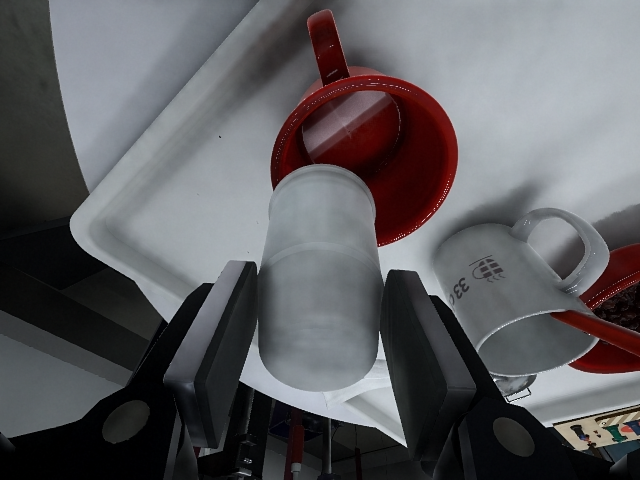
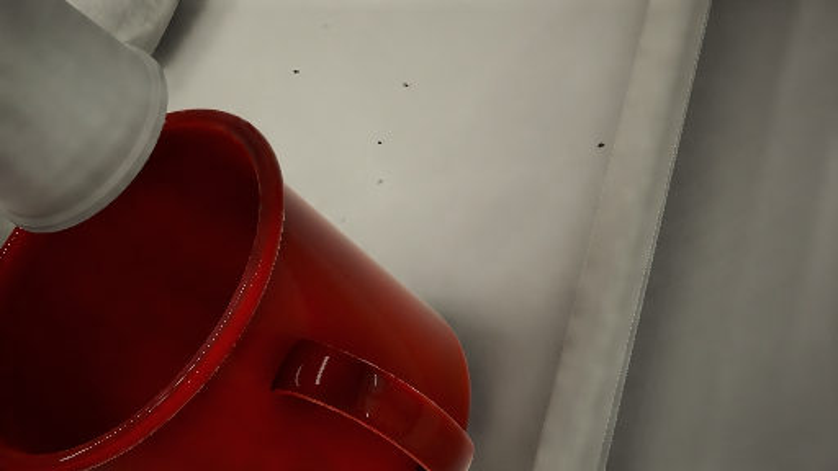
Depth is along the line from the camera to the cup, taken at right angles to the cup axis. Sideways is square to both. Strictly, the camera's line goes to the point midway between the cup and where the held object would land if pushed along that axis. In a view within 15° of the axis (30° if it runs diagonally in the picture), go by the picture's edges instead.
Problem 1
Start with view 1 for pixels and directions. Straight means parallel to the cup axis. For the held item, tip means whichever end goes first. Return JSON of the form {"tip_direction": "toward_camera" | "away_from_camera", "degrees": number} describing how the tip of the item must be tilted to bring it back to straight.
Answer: {"tip_direction": "toward_camera", "degrees": 3}
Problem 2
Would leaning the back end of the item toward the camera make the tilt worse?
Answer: Yes
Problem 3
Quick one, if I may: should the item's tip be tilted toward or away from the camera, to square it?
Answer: Toward
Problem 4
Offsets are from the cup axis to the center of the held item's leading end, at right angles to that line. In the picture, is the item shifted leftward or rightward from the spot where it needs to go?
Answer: It's shifted leftward.
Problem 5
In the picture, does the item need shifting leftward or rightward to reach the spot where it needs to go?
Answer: It needs shifting rightward.
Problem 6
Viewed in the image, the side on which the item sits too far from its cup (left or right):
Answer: Left
